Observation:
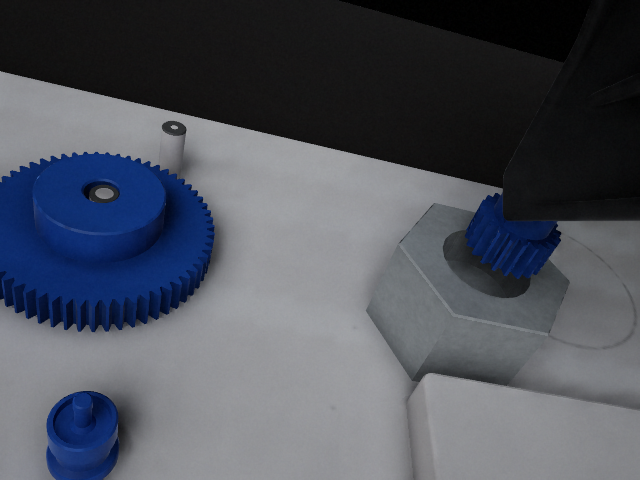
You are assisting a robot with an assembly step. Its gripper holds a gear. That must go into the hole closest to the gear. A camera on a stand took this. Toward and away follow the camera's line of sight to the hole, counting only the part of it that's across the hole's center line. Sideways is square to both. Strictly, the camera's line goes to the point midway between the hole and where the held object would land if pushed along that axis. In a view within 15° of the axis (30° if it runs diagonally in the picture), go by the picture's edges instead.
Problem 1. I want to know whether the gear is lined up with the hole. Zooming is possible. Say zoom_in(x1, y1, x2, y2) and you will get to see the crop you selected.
zoom_in(380, 150, 590, 360)
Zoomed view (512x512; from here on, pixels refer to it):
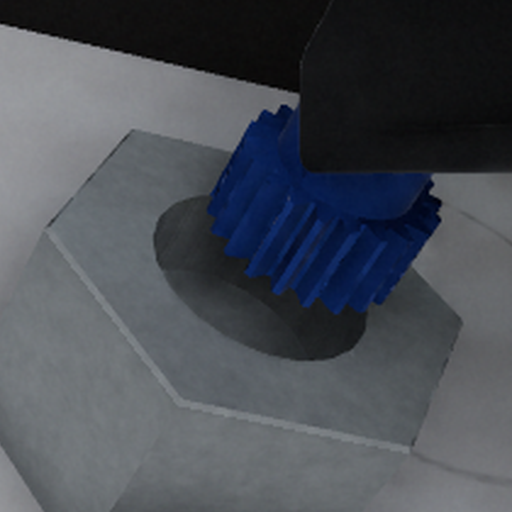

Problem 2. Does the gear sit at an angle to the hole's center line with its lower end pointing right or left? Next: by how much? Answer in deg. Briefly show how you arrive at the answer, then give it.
Lower end at (299, 241)
10 mm back along its center line: (341, 175)
If it were straight, that would be at (342, 176)
The difference has a component of 1.2 px left
At about 9.63 px/mm, that's 1.2 / 9.63 = 0.1 mm
Its top leans asin(0.1 / 10) = 1° that way, so its lower end points right
Answer: right, 1 degree

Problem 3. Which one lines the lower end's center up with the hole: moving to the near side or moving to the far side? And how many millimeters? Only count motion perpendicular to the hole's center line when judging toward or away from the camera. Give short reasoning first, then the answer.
Lower end at (299, 241), hole at (260, 273)
Gap along the axis ≈ 4.4 mm
Pushed straight in, it lands at (282, 268)
Its miss has a component of 16.3 px to the far side
Scale that way ≈ 5.17 px/mm
Offset = 16.3 / 5.17 = 3.2 mm
Answer: near side, 3.2 mm

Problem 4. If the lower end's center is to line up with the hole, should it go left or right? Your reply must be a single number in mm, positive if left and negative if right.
+1.7

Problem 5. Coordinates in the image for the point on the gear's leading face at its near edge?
(268, 290)

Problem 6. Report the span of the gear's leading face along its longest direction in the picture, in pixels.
204 px

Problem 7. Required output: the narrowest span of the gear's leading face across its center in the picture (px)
109 px

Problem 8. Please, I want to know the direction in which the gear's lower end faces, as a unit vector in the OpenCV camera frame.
[-0.25, 0.72, 0.64]
